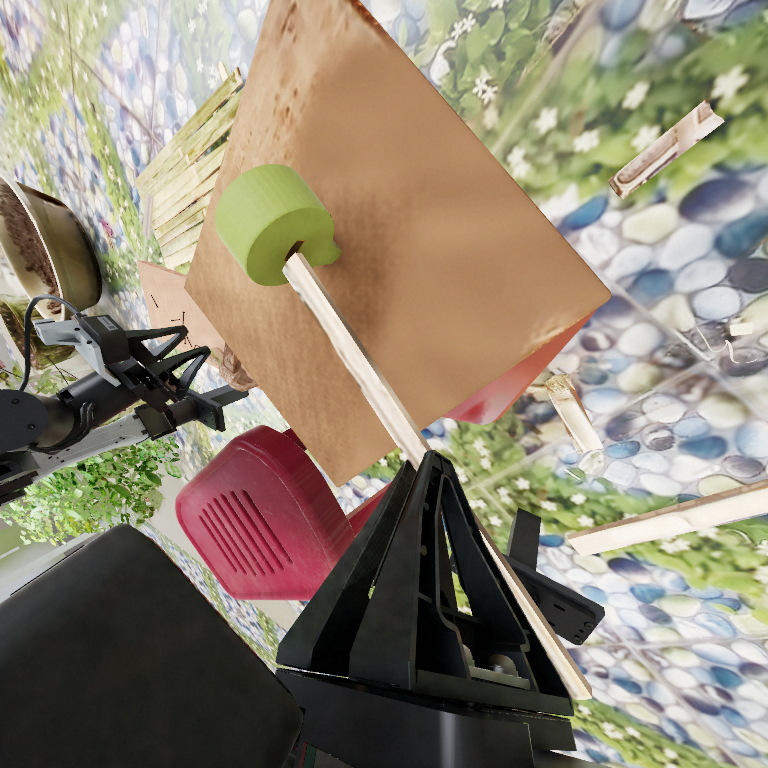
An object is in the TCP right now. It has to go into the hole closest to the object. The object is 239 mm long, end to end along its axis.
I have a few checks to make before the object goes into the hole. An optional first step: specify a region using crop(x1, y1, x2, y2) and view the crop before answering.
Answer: crop(230, 230, 360, 360)
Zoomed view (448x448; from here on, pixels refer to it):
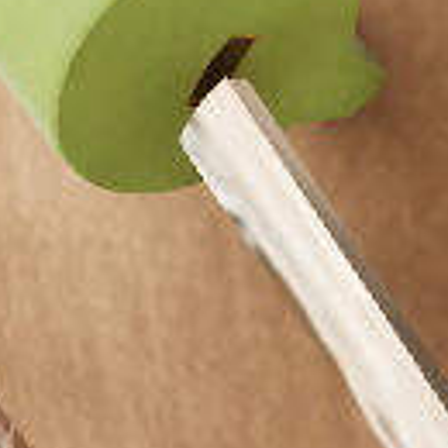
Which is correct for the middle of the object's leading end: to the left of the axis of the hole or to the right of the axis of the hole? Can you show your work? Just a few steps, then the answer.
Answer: Leading end at [209, 111], hole at [218, 73]
Gap along the axis ≈ 6.0 mm
Pushed straight in, it lands at [184, 78]
Its miss has a component of 29.9 px to the left
Scale that way ≈ 6.98 px/mm
Offset = 29.9 / 6.98 = 4.3 mm
=> left
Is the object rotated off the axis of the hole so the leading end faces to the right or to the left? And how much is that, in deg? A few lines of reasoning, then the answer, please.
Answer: Leading end at [209, 111]
30 mm back along its center line: [325, 285]
If it were straight, that would be at [335, 278]
The difference has a component of 12.0 px to the left
At about 7.15 px/mm, that's 12.0 / 7.15 = 1.7 mm
Its rear end leans asin(1.7 / 30) = 3° that way, so its leading end points to the right
=> right, 3°
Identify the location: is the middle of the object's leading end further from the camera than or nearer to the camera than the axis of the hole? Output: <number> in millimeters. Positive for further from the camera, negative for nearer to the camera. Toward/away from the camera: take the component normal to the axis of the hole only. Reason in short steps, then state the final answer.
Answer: Leading end at [209, 111], hole at [218, 73]
Gap along the axis ≈ 6.0 mm
Pushed straight in, it lands at [184, 78]
Its miss has a component of 16.4 px nearer to the camera
Scale that way ≈ 4.24 px/mm
Offset = 16.4 / 4.24 = 3.9 mm
=> -3.9
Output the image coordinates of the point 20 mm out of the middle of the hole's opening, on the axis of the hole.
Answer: [299, 180]
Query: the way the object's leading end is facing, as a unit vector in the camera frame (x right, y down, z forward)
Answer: [-0.55, -0.83, 0.04]
